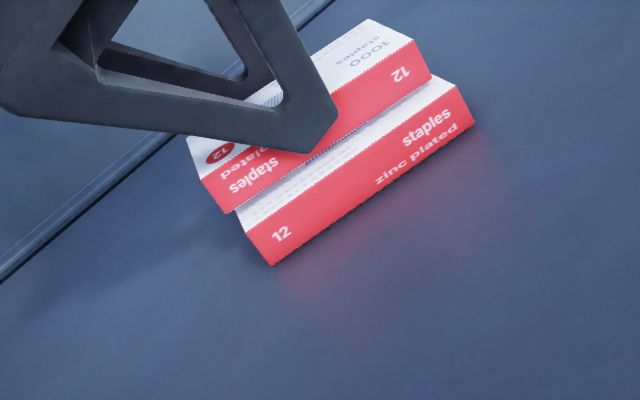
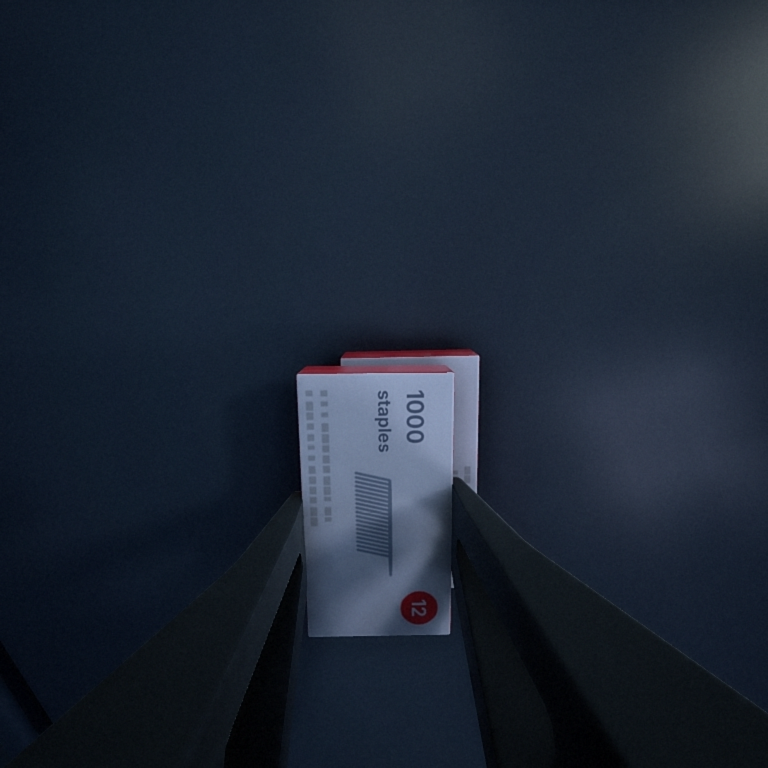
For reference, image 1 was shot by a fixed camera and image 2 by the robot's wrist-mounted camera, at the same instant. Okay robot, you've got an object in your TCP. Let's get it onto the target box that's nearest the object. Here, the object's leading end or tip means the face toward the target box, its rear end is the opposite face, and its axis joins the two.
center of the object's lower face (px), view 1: (312, 127)
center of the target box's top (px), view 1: (330, 139)
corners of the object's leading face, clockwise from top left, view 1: (208, 170), (387, 52), (433, 78), (226, 215)
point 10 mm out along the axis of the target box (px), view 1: (312, 110)
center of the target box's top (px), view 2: (411, 479)
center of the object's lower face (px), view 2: (377, 490)
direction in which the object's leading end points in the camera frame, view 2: [-0.01, -0.17, 0.99]
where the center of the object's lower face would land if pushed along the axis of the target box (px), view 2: (377, 486)
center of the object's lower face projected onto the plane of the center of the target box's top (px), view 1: (316, 134)
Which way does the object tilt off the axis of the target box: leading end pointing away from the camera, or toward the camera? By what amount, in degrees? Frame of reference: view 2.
away, 1 deg
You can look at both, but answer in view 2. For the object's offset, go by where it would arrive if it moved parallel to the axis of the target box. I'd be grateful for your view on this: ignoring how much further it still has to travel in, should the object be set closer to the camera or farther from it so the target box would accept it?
closer
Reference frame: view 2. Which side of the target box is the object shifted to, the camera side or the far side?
The far side, 1.8 mm.
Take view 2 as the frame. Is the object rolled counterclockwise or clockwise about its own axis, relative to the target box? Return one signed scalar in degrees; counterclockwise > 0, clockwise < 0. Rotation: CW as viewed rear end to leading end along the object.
-1
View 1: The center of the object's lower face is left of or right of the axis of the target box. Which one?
left
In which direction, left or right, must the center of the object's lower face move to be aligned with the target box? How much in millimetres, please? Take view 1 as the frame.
right, 2.6 mm
